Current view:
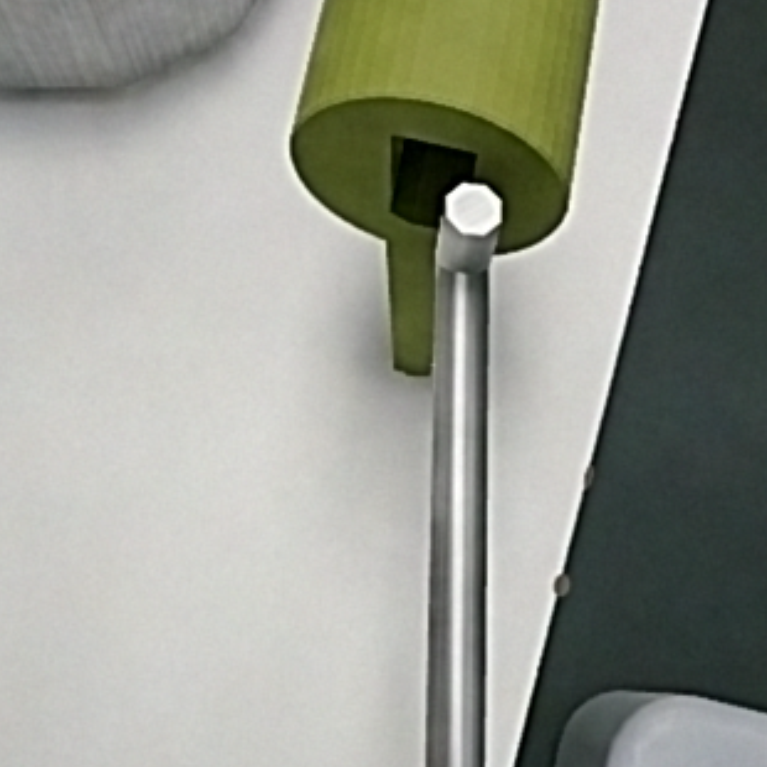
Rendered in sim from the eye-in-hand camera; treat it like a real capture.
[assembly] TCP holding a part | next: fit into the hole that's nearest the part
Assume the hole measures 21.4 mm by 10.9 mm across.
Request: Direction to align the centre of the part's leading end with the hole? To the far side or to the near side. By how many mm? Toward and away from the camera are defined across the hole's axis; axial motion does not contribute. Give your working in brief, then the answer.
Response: Leading end at [466, 218], hole at [430, 188]
Gap along the axis ≈ 5.7 mm
Pushed straight in, it lands at [473, 180]
Its miss has a component of 18.2 px to the near side
Scale that way ≈ 3.98 px/mm
Offset = 18.2 / 3.98 = 4.6 mm
Answer: Far side, 4.6 mm
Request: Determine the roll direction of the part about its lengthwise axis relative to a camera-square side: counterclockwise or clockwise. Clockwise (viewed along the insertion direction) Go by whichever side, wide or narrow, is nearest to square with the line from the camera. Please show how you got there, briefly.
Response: Across its leading end, its midline runs from [441, 216] to [491, 220]
Square to the camera, that would run from [441, 217] to [491, 218]
So it's rolled about 5° clockwise
Answer: Clockwise
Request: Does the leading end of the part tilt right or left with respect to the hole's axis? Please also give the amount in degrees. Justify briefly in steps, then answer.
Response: Leading end at [466, 218]
50 mm back along its center line: [461, 602]
If it were straight, that would be at [397, 597]
The difference has a component of 63.4 px right
At about 8.54 px/mm, that's 63.4 / 8.54 = 7.4 mm
Its rear end leans asin(7.4 / 50) = 9° that way, so its leading end points left
Answer: Left, 9°
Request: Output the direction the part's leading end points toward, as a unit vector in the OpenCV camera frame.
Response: [0.00, -0.97, 0.24]
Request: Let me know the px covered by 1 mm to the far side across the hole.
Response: 3.9
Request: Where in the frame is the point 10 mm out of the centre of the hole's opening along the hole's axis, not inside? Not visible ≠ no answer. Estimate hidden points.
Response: [417, 254]
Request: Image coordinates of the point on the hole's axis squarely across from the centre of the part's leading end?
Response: [422, 225]
